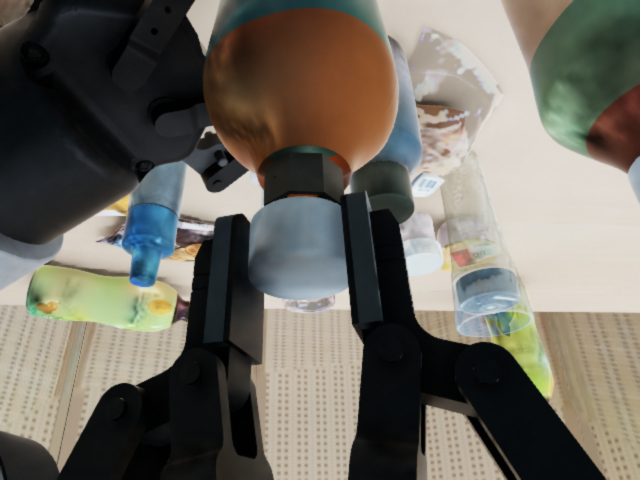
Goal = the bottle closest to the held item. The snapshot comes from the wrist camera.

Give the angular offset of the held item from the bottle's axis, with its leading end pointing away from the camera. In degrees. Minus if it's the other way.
0
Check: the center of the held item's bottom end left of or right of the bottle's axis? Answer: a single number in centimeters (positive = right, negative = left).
-0.1
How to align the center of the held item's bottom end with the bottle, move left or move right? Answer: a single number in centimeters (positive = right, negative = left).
0.1
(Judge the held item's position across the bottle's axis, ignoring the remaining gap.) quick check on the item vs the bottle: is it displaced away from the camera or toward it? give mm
away from the camera, 2 mm
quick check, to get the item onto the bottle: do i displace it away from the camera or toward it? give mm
toward the camera, 2 mm
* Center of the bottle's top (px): (303, 215)
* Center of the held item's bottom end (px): (302, 225)
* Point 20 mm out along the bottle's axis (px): (305, 278)
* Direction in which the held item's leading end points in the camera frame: [-0.04, -0.85, 0.52]
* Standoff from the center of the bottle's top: 0.2 cm
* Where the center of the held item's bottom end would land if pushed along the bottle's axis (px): (302, 219)
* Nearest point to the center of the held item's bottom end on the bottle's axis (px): (303, 220)
